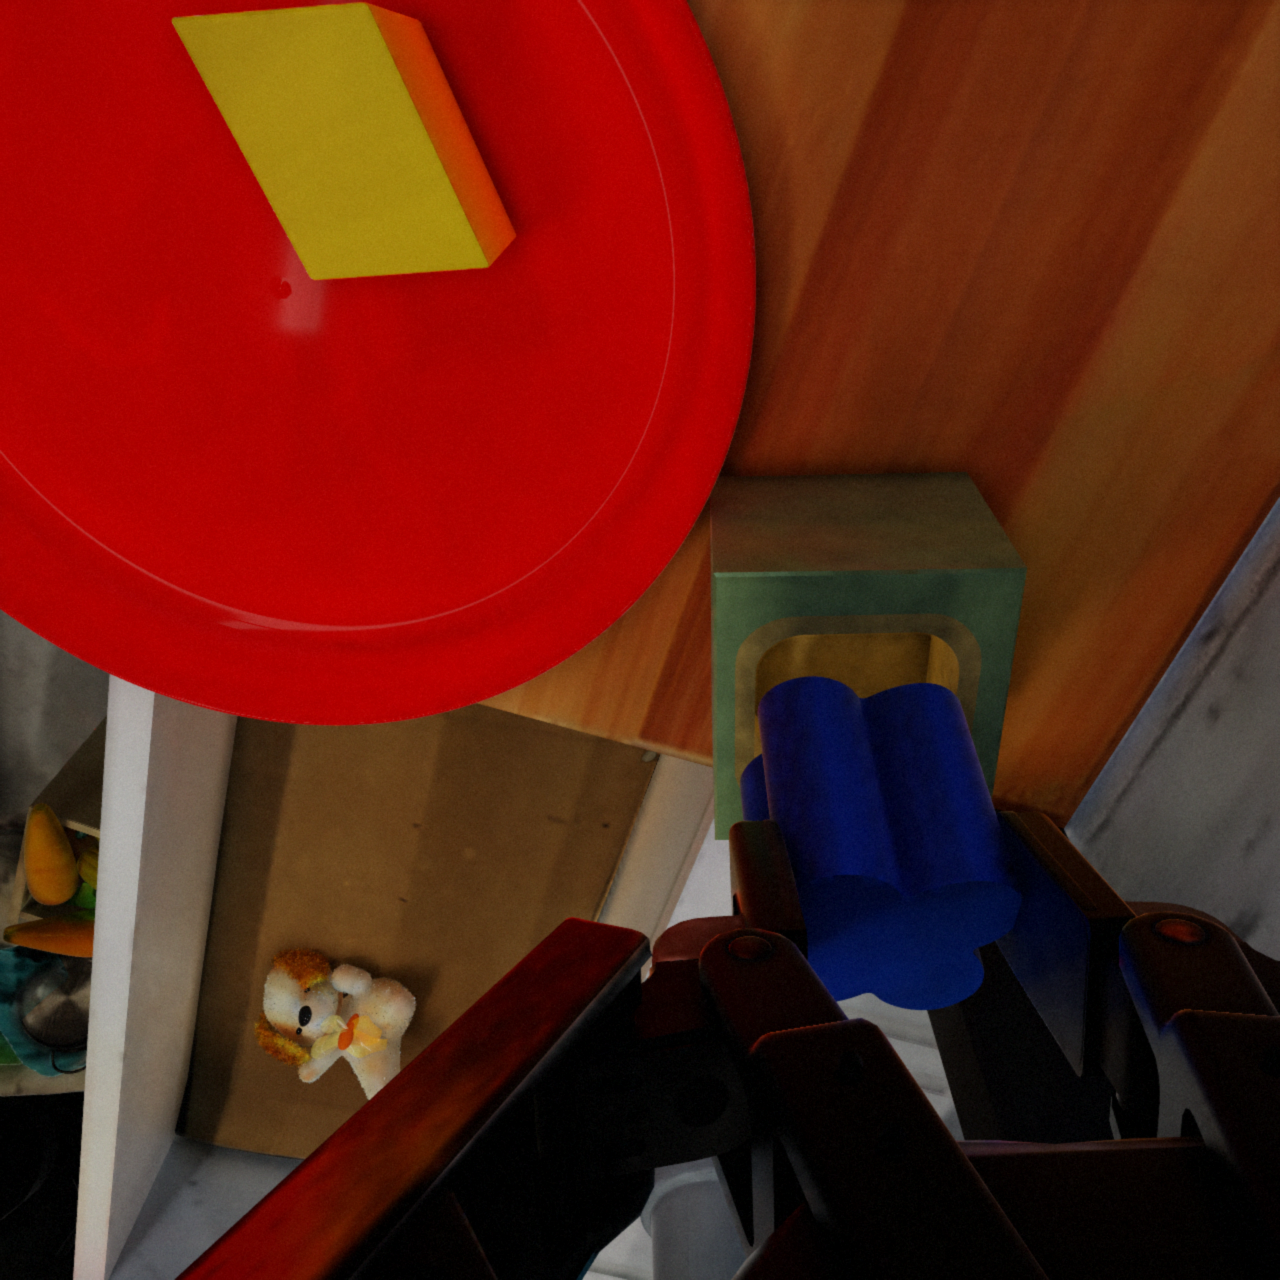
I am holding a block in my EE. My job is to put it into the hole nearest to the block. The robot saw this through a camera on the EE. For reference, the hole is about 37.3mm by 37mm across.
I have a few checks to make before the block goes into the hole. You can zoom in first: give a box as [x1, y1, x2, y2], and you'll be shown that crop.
[580, 490, 1100, 1010]
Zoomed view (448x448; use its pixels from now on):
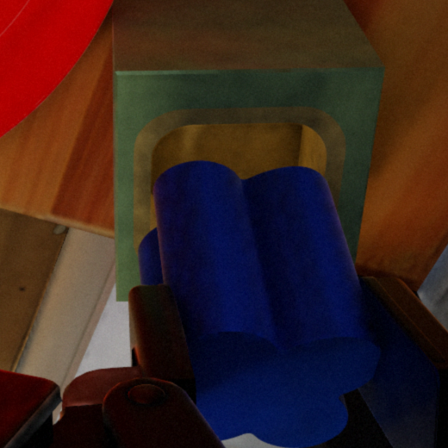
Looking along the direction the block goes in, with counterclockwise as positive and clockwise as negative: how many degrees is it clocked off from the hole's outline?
-8°
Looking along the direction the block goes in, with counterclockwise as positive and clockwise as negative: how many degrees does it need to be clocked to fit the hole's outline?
8°
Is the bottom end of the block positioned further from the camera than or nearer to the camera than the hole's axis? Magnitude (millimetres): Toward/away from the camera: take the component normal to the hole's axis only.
2.5 mm nearer
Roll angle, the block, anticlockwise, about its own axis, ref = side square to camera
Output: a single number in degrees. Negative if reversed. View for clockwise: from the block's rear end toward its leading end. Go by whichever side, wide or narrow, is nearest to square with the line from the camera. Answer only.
-20
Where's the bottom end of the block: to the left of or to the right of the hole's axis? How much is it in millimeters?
2.4 mm left
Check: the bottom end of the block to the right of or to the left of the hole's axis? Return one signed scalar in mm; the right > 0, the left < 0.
-2.4
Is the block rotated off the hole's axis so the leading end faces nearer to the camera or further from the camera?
nearer
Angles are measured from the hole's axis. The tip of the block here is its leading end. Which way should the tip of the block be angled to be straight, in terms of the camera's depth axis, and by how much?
Away from the camera, 13°
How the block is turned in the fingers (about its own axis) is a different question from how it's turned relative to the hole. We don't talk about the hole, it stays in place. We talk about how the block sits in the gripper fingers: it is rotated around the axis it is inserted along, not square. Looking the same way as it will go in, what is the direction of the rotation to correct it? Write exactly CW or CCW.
CCW
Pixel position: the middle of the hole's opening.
(235,198)
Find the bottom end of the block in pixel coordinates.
(230,224)
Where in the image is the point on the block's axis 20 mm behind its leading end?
(245,303)
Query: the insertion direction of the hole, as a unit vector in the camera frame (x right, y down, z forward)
[0.05, -0.49, 0.87]
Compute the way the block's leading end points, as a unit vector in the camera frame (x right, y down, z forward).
[0.00, -0.67, 0.74]
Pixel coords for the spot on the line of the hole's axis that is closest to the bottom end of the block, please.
(243,231)
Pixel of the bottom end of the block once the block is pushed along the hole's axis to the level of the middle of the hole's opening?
(223,191)
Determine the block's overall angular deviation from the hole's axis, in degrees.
13
